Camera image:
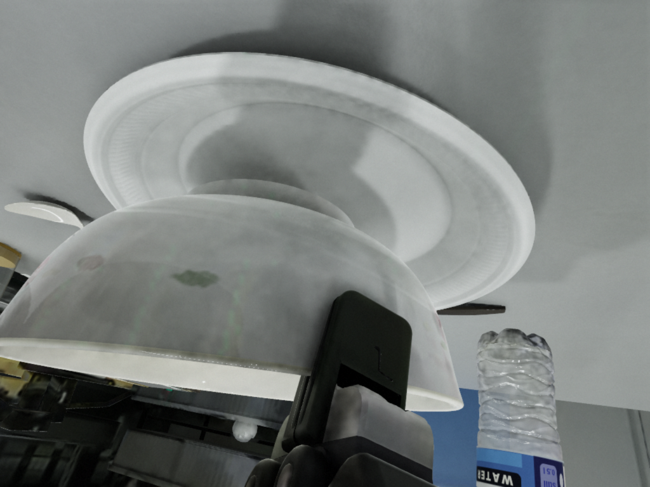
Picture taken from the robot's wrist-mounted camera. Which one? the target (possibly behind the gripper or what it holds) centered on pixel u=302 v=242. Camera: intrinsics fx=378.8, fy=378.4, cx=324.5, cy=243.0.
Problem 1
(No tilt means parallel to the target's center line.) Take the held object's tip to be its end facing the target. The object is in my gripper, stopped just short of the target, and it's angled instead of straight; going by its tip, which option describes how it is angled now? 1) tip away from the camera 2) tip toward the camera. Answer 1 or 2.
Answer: 2
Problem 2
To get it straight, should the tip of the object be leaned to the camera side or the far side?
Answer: Lean it 2° to the far side.
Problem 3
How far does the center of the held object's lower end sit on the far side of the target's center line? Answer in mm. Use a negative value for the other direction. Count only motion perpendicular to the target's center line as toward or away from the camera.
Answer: -16.6
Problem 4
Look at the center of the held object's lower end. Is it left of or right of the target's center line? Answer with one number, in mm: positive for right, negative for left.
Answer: -18.7
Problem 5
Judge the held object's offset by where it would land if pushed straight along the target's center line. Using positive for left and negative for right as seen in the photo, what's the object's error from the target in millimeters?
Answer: +18.7 mm
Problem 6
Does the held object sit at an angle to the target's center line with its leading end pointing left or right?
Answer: left
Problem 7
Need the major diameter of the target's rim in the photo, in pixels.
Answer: 418 px
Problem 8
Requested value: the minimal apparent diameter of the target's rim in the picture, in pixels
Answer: 207 px
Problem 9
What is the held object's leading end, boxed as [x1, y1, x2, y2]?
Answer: [180, 178, 355, 262]
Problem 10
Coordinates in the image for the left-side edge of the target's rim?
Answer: (110, 191)
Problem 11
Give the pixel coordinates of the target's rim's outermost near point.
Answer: (355, 98)
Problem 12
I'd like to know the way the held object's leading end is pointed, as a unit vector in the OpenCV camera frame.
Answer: [0.10, -0.90, 0.42]
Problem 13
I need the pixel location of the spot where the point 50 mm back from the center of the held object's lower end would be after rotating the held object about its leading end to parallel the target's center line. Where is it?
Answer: (241, 324)
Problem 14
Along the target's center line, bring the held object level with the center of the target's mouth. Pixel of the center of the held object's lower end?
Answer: (272, 219)
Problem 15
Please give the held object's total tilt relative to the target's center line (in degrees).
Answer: 6°
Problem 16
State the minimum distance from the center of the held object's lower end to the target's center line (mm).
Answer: 25.0 mm
